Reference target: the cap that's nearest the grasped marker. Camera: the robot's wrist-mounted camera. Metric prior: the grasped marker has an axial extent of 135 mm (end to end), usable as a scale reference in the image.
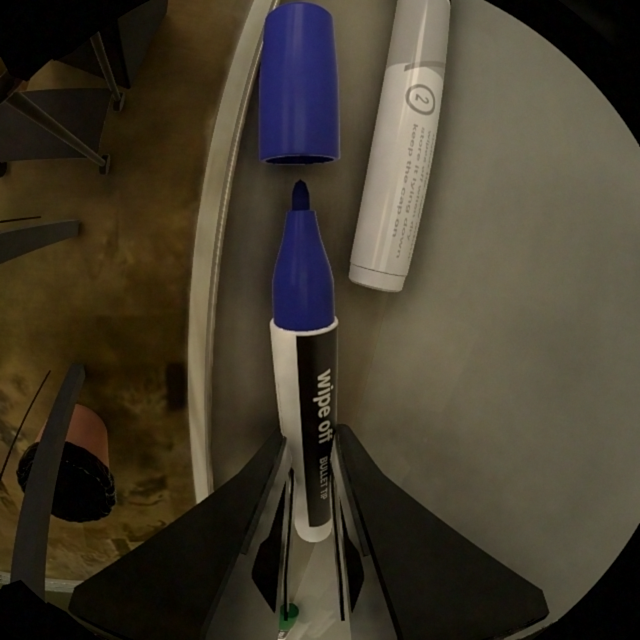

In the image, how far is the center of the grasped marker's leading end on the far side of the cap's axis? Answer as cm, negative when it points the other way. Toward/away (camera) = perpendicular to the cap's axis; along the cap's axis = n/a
0.18
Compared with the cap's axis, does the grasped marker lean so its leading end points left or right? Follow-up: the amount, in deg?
0 degrees
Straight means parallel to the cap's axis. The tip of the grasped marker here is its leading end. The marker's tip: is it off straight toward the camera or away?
Away, by 2°.
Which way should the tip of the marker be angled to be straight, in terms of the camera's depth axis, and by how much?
Toward the camera, 2°
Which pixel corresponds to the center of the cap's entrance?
[299, 160]
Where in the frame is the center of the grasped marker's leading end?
[300, 179]
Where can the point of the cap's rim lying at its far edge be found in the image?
[299, 163]
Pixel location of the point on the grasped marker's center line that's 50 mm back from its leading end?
[306, 371]
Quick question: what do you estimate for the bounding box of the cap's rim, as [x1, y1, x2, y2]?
[265, 155, 333, 163]
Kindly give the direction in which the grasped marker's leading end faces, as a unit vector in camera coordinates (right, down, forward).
[-0.01, -0.93, -0.37]
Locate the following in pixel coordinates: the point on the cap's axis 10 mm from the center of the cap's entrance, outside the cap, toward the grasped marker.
[300, 203]
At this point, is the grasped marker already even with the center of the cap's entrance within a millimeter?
no
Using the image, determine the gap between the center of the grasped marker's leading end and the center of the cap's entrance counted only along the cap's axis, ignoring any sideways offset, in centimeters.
0.44 cm
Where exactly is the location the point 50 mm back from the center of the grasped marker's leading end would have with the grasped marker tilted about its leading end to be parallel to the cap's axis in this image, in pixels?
[305, 369]
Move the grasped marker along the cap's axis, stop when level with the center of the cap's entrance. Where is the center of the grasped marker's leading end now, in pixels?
[299, 160]
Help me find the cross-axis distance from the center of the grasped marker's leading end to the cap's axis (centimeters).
0.18 cm
